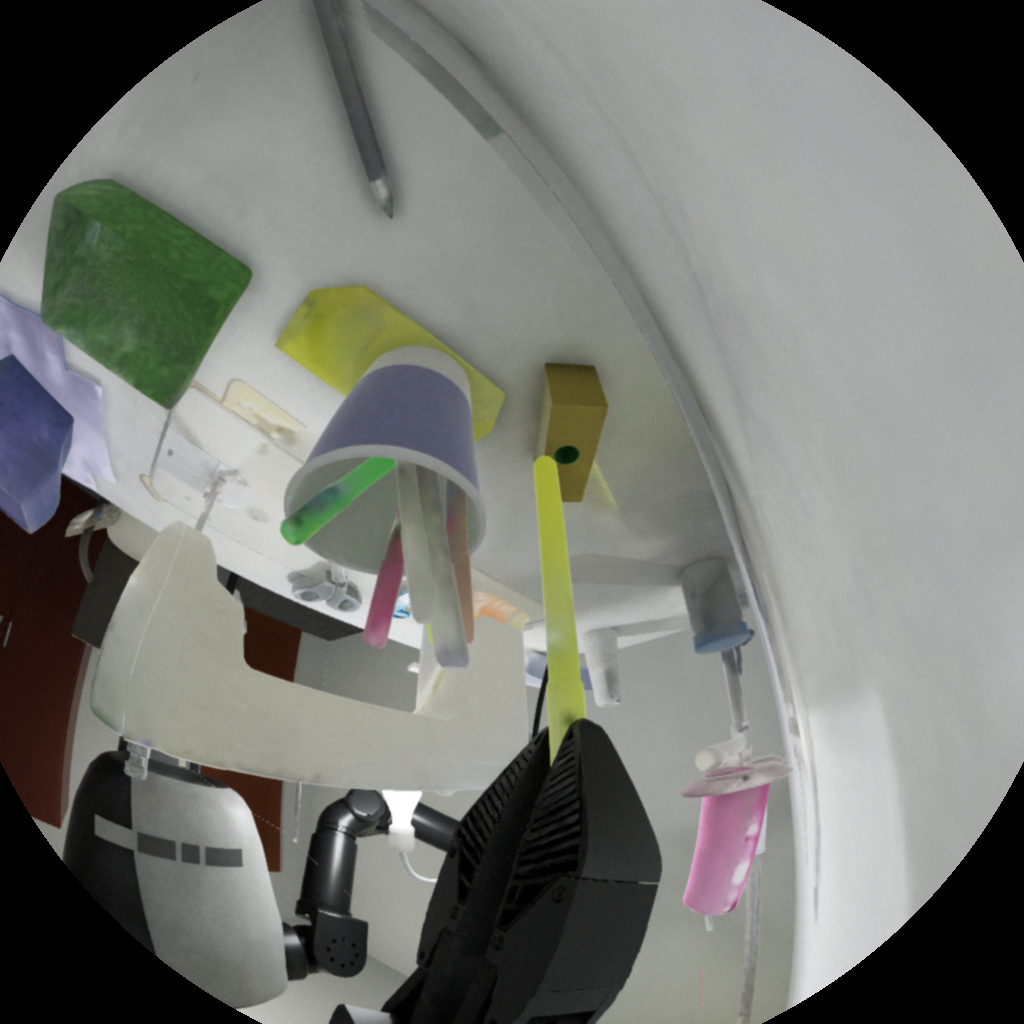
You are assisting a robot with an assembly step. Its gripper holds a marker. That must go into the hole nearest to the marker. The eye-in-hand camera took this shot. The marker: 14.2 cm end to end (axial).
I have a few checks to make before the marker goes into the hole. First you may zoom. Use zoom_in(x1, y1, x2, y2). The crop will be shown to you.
zoom_in(480, 370, 660, 550)
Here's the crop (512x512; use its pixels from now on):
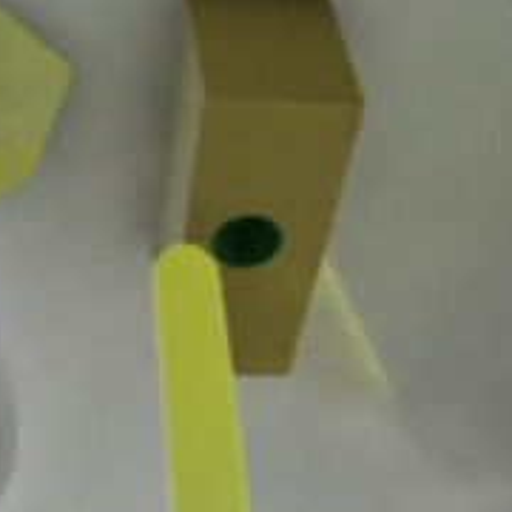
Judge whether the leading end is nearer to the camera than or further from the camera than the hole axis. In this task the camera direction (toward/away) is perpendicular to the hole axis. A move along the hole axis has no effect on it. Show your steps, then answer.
Leading end at (182, 259), hole at (247, 242)
Gap along the axis ≈ 21.2 mm
Pushed straight in, it lands at (173, 173)
Its miss has a component of 78.0 px nearer to the camera
Scale that way ≈ 3.89 px/mm
Offset = 78.0 / 3.89 = 20.1 mm
So: Nearer
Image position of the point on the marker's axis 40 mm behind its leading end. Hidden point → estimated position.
(203, 460)
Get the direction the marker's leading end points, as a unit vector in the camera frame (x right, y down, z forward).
[-0.02, -0.80, 0.60]
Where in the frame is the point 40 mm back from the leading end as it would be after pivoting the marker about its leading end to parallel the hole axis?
(204, 461)
